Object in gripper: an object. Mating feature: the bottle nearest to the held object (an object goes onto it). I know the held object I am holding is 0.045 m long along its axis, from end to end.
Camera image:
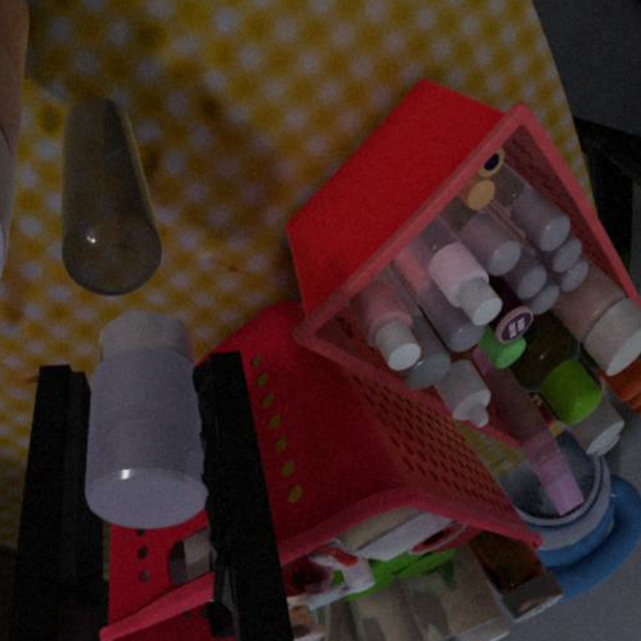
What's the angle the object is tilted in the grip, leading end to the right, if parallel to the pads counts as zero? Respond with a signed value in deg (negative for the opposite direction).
1
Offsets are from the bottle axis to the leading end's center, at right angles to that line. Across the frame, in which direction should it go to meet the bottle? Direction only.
left
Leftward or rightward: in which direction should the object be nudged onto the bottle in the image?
Leftward
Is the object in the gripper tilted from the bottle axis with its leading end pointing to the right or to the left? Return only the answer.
right
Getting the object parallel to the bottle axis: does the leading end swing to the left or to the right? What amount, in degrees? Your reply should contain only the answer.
7° left
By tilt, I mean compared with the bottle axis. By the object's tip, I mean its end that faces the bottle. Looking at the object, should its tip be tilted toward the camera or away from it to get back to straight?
toward
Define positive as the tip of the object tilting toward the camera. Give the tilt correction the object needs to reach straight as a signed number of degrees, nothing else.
2
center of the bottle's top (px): [114, 271]
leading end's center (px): [146, 344]
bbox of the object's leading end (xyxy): [99, 310, 193, 375]
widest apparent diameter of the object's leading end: 94 px
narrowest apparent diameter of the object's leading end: 65 px
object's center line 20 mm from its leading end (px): [146, 408]
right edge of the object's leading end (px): [193, 341]
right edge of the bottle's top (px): [145, 267]
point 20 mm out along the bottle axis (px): [121, 319]
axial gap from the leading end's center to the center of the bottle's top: 32.2 mm
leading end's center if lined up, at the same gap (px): [125, 352]
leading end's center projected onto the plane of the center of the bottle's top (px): [131, 264]
